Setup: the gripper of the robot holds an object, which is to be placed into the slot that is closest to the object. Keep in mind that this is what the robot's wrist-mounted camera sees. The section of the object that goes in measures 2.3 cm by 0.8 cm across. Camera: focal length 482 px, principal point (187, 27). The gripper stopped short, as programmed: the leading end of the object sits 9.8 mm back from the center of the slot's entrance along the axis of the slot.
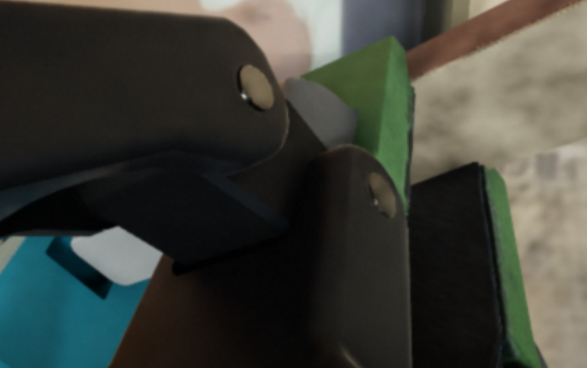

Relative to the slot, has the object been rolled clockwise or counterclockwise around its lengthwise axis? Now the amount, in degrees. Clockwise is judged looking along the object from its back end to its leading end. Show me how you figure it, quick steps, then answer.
Across its leading end, its midline runs from (73, 235) to (122, 274)
Matched to the slot, that would run from (74, 233) to (121, 276)
So it's rolled about 5° counterclockwise
Answer: counterclockwise, 5 degrees

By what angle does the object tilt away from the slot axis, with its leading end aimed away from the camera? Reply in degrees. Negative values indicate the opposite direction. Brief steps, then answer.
Leading end at (98, 255)
50 mm back along its center line: (214, 207)
If it were straight, that would be at (199, 186)
The difference has a component of 3.0 px away from the camera
At about 2.83 px/mm, that's 3.0 / 2.83 = 1.1 mm
Its back end leans asin(1.1 / 50) = 1° that way, so its leading end points towards the camera
Answer: -1

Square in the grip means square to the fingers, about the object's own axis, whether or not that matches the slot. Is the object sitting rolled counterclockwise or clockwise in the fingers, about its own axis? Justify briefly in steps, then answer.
Across its leading end, its midline runs from (73, 235) to (122, 274)
Square in the fingers, that would run from (76, 230) to (119, 280)
So it's rolled about 12° counterclockwise
Answer: counterclockwise

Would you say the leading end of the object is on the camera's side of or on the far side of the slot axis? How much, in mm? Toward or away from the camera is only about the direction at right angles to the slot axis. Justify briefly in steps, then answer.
Leading end at (98, 255), slot at (81, 264)
Gap along the axis ≈ 9.8 mm
Pushed straight in, it lands at (82, 265)
Its miss has a component of 0.0 px away from the camera
Scale that way ≈ 2.96 px/mm
Offset = 0.0 / 2.96 = 0.0 mm
Answer: 0.0 mm

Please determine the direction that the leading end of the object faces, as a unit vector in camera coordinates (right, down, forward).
[-0.67, 0.50, 0.55]

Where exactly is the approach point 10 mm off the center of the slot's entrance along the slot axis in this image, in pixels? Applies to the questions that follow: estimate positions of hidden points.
(97, 253)

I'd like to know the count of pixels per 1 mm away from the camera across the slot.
3.0

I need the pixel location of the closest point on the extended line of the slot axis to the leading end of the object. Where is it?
(97, 253)
